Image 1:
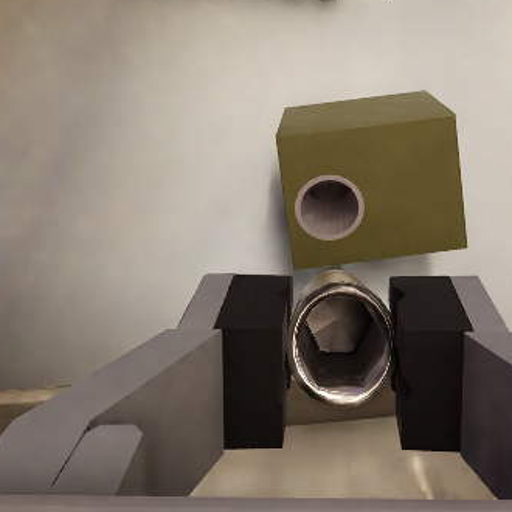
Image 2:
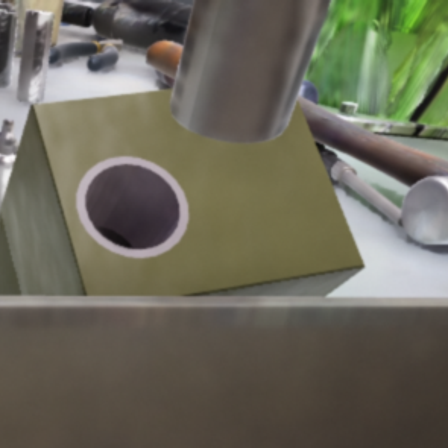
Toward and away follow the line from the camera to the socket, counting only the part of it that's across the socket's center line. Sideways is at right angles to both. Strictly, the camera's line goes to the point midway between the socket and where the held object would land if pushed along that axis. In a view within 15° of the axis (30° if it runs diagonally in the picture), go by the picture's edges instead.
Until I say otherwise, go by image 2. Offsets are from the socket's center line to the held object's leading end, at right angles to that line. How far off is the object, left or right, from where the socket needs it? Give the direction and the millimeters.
5 mm right
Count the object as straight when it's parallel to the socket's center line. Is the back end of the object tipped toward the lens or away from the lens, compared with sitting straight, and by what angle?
Away from the lens, 22°
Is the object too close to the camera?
Yes.
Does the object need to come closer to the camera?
No.
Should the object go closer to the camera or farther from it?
Farther
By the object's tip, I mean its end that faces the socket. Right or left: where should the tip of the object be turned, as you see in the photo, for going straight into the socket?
left
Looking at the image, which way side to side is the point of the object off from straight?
Right
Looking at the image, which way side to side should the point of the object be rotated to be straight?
Left
